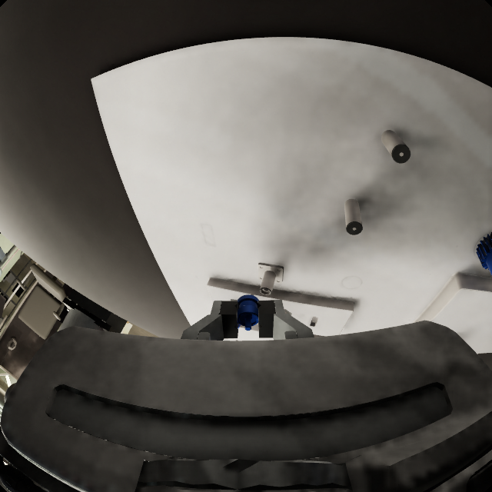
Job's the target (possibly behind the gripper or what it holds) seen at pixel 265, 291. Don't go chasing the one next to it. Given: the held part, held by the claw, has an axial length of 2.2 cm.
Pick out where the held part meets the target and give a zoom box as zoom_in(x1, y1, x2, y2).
zoom_in(190, 250, 290, 350)
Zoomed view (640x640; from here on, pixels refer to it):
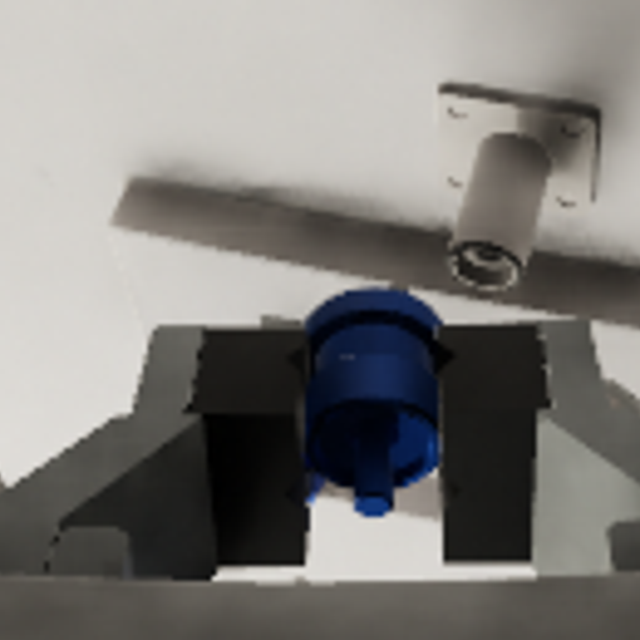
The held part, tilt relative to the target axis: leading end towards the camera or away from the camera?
away
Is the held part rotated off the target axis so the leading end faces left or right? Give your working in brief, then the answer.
Leading end at (373, 337)
20 mm back along its center line: (372, 490)
If it were straight, that would be at (316, 512)
The difference has a component of 48.1 px right
At about 10.95 px/mm, that's 48.1 / 10.95 = 4.4 mm
Its rear end leans asin(4.4 / 20) = 13° that way, so its leading end points left
Final answer: left
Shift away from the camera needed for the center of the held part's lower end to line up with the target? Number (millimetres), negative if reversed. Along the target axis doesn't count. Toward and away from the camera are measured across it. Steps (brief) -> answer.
Leading end at (373, 337), target at (483, 269)
Gap along the axis ≈ 10.6 mm
Pushed straight on, it lands at (401, 252)
Its miss has a component of 6.6 px away from the camera
Scale that way ≈ 5.27 px/mm
Offset = 6.6 / 5.27 = 1.3 mm
Final answer: -1.3
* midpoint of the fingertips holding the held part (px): (374, 376)
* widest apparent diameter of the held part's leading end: 146 px
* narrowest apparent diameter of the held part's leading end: 103 px
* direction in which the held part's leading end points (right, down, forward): [0.01, -0.51, 0.86]
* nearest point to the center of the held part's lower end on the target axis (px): (459, 356)
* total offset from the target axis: 8.8 mm
